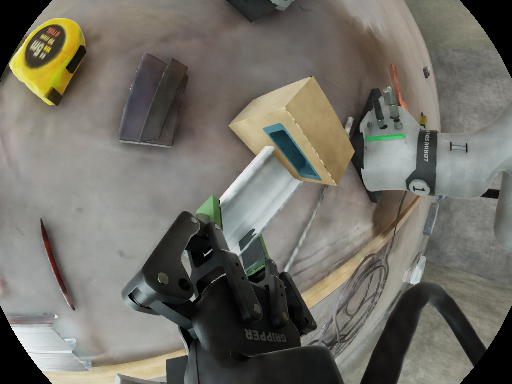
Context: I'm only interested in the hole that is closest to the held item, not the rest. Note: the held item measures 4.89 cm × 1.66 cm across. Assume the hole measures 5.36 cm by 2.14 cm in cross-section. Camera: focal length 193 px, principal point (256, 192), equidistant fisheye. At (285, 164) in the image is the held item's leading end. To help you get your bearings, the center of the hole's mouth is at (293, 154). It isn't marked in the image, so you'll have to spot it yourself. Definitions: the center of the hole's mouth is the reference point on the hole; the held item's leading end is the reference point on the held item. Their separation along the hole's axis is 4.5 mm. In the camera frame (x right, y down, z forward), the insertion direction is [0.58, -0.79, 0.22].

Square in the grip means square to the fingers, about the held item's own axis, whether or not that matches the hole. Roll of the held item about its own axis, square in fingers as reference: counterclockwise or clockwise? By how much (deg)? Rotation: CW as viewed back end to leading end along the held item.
counterclockwise, 3°
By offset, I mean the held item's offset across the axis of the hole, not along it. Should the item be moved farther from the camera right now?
No
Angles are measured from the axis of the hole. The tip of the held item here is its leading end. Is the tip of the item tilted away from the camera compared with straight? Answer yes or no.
no
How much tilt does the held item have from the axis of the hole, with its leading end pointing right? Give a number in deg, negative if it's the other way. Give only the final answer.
5
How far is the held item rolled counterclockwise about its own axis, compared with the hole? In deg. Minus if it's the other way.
3
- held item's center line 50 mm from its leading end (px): (249, 205)
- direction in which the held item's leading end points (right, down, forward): [0.65, -0.76, 0.07]
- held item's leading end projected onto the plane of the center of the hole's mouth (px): (287, 160)
